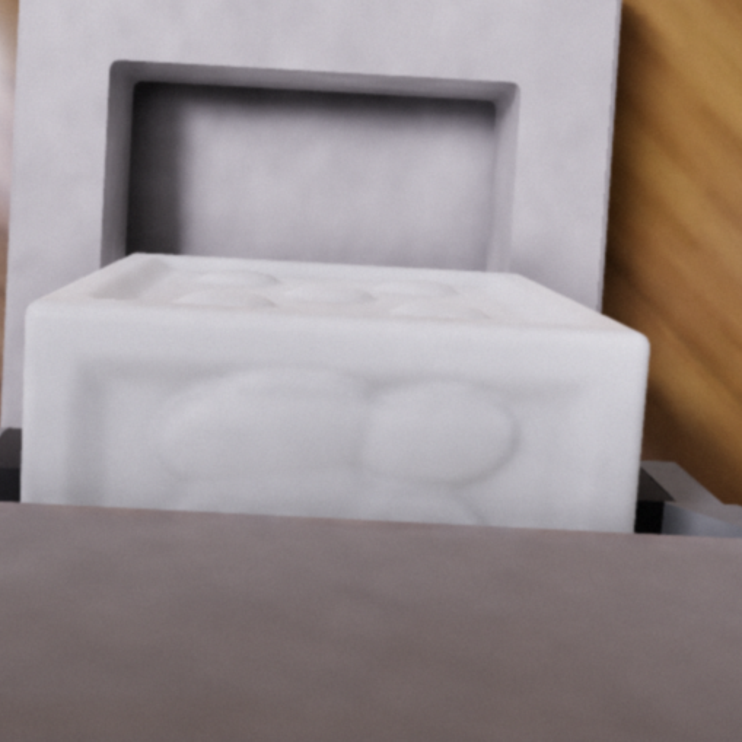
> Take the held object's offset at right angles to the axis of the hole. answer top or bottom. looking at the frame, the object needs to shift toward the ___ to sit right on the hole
top

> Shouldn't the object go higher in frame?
Yes

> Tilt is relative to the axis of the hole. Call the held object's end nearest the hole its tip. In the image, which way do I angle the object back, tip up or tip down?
Tip down

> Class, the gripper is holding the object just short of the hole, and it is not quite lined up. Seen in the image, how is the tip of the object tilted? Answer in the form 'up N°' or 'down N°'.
up 4°

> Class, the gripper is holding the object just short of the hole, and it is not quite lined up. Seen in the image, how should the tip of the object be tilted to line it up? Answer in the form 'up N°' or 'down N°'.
down 4°

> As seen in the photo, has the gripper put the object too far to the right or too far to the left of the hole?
It has put it too far to the right.
